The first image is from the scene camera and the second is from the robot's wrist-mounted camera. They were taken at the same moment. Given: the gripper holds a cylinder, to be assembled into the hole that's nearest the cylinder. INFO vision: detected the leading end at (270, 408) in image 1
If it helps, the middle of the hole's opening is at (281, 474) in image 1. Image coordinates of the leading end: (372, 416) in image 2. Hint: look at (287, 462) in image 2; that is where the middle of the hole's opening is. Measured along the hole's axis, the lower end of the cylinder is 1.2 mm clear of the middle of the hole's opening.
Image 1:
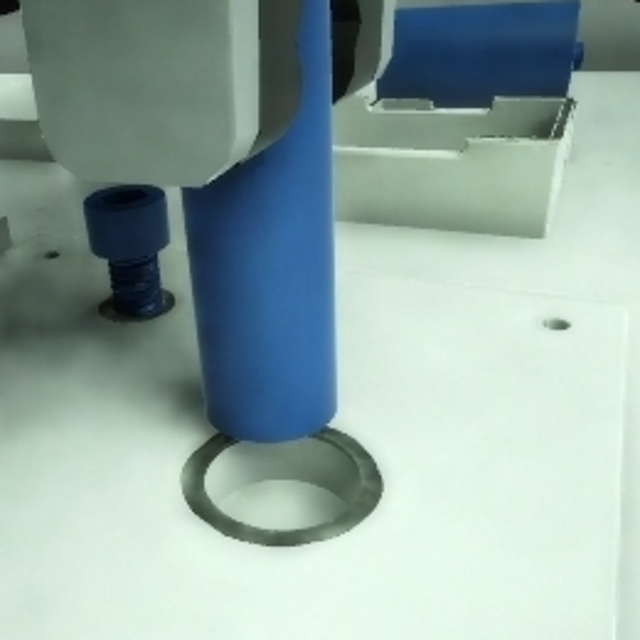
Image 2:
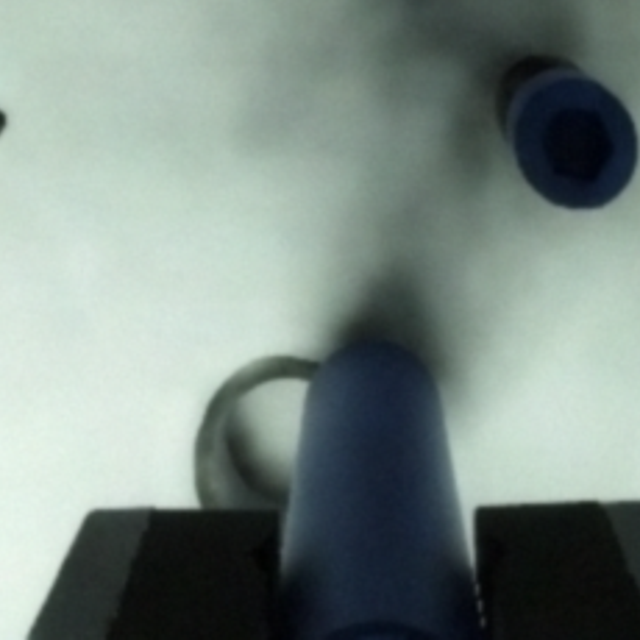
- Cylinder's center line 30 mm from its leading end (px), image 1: (255, 164)
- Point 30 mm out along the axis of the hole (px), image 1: (273, 214)
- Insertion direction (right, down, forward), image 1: [0.09, 0.87, 0.49]
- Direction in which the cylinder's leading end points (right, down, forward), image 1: [0.11, 0.89, 0.45]
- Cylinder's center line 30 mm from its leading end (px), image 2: (375, 587)
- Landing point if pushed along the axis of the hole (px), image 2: (372, 410)
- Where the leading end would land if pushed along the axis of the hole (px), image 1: (271, 416)
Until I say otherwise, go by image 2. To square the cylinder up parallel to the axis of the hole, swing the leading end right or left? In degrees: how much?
Right, 1.4°
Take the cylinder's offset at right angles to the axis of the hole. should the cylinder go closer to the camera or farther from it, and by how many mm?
farther from the camera, 6.6 mm
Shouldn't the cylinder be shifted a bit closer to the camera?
No
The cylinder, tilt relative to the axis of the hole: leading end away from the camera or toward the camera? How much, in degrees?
Away, 2.4°
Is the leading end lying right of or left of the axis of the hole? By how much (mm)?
Right, 9.0 mm
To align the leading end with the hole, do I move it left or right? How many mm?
Left, 9.0 mm
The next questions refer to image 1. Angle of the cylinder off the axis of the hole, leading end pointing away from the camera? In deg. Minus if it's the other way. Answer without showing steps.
-2.5
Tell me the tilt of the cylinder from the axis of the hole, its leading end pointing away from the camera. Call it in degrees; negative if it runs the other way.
-2.5
